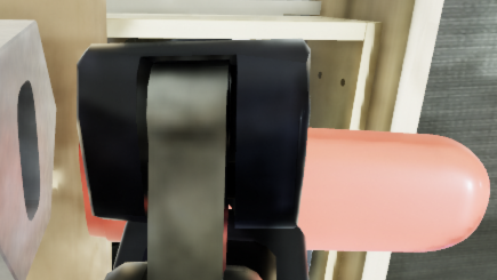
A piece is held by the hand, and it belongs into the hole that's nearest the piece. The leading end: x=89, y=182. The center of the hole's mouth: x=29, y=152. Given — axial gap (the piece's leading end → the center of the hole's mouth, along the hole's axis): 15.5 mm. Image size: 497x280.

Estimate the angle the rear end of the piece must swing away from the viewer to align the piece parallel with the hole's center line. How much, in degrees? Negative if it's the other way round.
9
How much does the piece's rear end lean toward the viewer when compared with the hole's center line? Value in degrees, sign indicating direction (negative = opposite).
9
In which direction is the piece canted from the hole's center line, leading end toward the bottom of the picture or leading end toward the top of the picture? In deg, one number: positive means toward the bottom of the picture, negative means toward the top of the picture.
0
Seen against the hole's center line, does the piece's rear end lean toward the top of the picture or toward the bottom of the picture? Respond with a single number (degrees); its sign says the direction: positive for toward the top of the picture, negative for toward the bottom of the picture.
0
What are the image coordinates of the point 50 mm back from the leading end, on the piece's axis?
x=239, y=187
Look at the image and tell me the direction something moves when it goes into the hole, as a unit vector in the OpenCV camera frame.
[-0.99, -0.04, 0.10]
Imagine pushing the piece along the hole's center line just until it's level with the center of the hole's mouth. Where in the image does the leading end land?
x=45, y=180
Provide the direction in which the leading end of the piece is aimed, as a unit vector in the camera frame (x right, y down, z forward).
[-0.97, -0.03, 0.25]
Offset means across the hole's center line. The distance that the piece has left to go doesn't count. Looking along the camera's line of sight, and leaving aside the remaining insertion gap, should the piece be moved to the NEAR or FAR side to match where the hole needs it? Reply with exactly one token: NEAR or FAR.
NEAR
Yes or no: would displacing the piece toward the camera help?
Yes
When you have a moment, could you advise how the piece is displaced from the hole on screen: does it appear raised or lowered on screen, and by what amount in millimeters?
Lowered, 9 mm
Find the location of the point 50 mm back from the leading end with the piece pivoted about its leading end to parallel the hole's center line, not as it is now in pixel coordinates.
x=238, y=188
